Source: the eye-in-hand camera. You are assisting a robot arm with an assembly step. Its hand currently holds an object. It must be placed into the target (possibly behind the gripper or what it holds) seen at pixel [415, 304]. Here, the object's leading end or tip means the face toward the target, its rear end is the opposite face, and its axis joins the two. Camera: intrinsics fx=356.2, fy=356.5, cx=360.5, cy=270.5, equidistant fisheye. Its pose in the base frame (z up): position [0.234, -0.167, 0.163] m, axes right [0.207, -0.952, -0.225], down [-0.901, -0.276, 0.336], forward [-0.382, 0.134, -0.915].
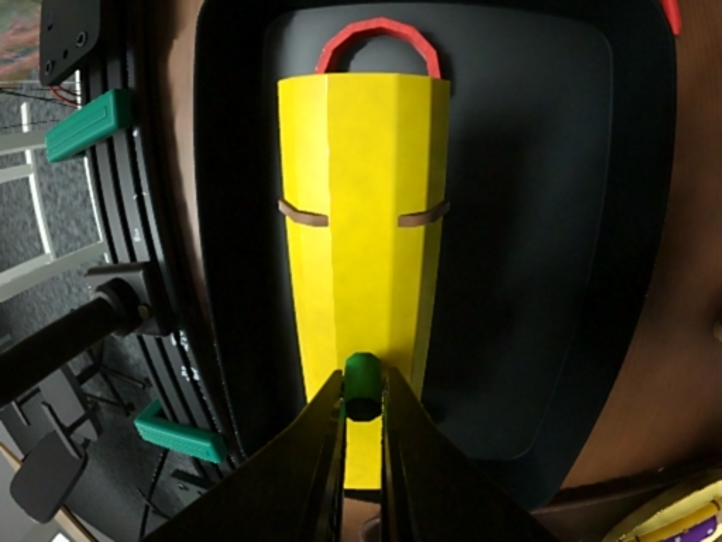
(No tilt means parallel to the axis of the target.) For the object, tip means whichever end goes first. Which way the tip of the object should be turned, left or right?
It should be turned to the right.

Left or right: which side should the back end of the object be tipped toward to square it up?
Left

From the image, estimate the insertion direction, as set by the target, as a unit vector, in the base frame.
[0.00, 0.00, -1.00]

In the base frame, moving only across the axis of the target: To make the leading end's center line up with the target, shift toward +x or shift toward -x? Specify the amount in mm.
3.5 mm +x

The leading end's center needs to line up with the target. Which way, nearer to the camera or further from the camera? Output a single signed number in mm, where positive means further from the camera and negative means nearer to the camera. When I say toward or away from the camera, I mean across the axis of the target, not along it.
-4.1

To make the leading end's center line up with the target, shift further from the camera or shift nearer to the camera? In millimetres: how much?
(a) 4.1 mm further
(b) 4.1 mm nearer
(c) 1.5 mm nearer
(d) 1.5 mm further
b

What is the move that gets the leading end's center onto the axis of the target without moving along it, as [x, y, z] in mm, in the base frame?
[3.5, -14.9, 0.0]

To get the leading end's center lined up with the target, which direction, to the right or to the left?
right

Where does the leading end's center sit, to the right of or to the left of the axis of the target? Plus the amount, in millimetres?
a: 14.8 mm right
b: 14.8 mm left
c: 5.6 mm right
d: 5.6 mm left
b

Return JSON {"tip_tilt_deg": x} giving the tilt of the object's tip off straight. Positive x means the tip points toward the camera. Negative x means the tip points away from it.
{"tip_tilt_deg": 4}

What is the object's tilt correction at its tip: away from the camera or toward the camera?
The tip needs 4° away from the camera.

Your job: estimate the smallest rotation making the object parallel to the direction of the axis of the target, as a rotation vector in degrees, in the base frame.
[-13, 5, 0]

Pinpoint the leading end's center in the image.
(364, 324)

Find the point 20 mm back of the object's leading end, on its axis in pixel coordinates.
(363, 365)

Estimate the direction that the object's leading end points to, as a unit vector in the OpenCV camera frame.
[0.02, -0.46, 0.89]

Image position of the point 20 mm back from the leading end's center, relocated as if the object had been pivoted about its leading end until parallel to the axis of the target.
(348, 357)

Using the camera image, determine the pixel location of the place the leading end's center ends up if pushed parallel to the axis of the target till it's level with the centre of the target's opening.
(374, 301)
